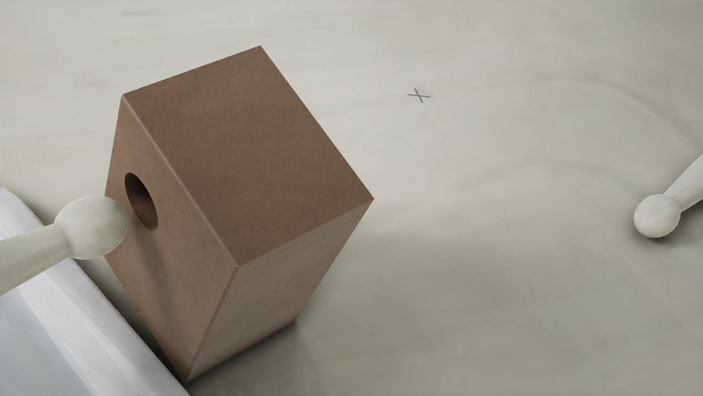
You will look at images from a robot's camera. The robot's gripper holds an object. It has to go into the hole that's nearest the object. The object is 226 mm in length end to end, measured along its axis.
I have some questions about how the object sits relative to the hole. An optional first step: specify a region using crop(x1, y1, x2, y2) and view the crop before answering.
crop(0, 130, 210, 340)
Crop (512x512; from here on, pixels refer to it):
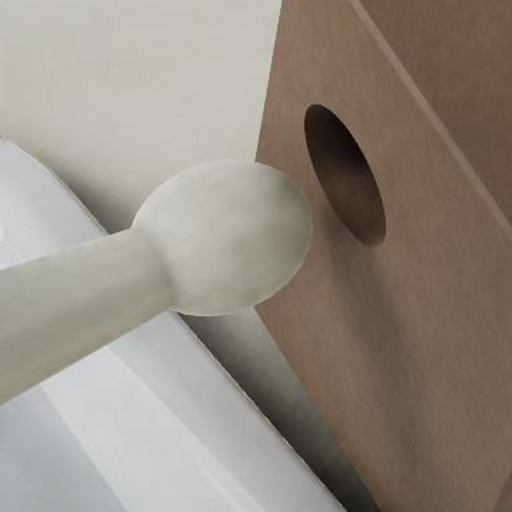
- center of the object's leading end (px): (304, 200)
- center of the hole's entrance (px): (344, 176)
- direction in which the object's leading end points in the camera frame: [0.76, -0.38, 0.53]
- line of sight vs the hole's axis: 70.3°
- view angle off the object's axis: 71.1°
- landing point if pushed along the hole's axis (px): (330, 189)
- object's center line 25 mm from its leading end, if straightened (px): (73, 300)
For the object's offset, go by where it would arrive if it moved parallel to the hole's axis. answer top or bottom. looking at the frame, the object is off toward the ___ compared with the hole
bottom
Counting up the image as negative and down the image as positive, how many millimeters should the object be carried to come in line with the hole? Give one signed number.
-1 mm
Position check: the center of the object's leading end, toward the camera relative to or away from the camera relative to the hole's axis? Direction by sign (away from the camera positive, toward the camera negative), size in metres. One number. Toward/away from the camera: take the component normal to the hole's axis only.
0.005
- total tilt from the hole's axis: 0.6°
